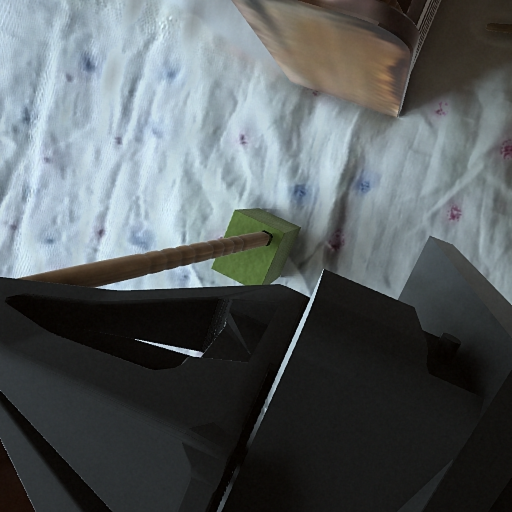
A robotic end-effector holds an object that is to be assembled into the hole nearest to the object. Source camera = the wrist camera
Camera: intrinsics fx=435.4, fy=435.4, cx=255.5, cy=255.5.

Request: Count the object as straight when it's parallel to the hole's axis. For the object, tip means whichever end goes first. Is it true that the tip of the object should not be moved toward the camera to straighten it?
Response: Yes

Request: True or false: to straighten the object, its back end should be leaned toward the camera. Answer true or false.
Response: true
